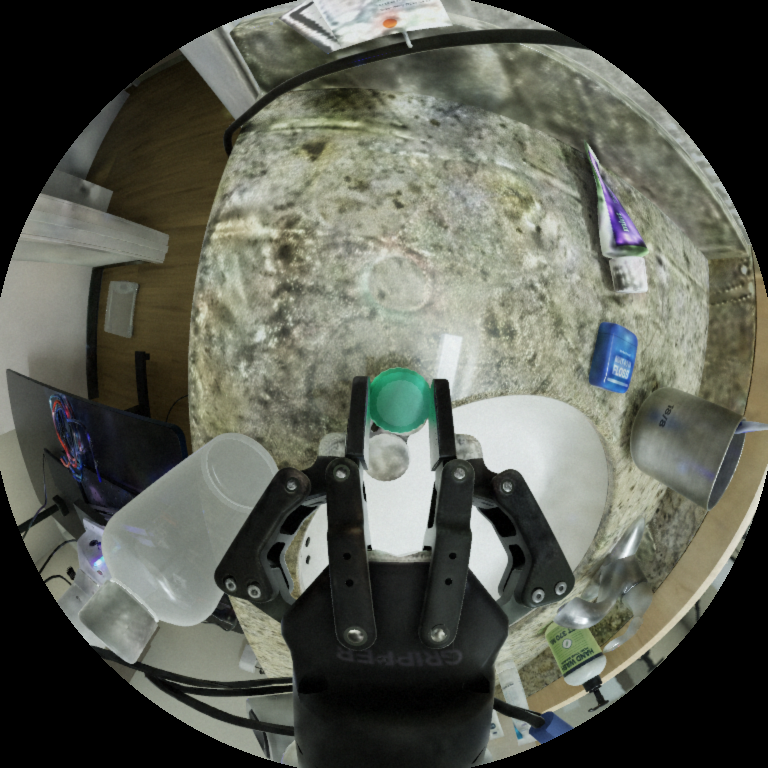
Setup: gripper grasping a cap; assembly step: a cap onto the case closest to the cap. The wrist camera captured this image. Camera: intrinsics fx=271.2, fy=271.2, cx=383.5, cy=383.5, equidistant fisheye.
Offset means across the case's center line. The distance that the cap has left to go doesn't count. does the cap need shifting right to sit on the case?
yes

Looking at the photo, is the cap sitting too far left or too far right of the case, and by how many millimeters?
Too far left, 1.3 mm

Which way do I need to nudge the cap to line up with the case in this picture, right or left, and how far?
Right, 1.3 mm

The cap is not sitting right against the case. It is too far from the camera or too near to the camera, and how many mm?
Too near to the camera, by 16.4 mm.

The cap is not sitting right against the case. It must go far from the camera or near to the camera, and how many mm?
Far from the camera, by 16.4 mm.
